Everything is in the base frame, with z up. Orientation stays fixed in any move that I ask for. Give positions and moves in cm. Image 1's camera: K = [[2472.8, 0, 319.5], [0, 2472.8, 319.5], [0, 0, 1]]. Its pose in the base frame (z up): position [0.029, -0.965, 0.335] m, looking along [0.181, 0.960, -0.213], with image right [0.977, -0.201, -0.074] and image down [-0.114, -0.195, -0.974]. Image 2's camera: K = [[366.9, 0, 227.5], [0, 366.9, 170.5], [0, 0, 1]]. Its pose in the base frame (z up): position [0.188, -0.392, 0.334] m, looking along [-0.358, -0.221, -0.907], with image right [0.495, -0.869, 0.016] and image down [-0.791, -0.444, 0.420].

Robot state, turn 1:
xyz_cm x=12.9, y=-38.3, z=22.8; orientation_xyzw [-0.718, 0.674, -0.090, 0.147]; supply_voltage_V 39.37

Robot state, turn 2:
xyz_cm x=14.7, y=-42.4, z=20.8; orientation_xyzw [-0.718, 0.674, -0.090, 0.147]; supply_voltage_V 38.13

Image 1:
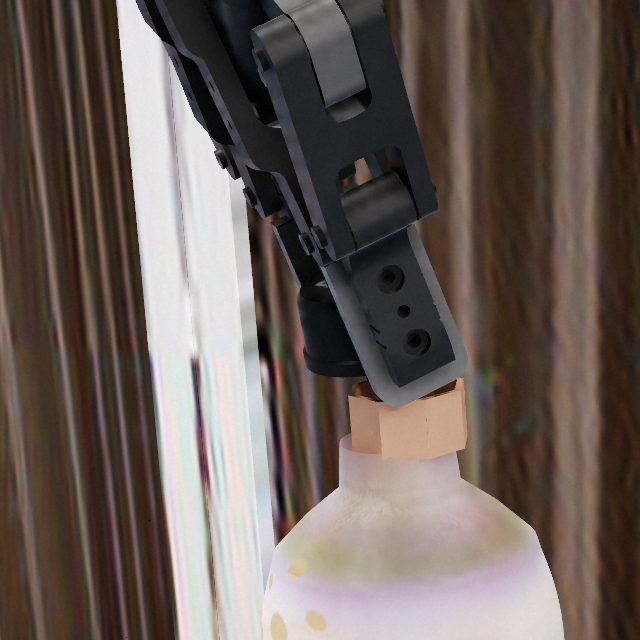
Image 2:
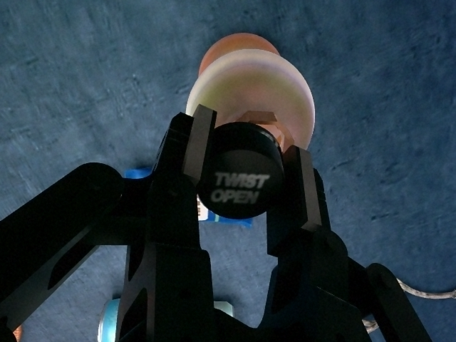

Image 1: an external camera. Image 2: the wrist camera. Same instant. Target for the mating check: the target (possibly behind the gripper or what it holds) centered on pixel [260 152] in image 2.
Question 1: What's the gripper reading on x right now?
14.7
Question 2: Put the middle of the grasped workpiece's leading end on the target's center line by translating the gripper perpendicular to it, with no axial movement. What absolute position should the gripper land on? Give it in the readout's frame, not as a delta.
x=15.2, y=-43.2, z=20.8
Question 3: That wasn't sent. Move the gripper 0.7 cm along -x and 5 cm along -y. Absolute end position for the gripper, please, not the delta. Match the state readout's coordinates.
x=14.0, y=-47.4, z=20.8
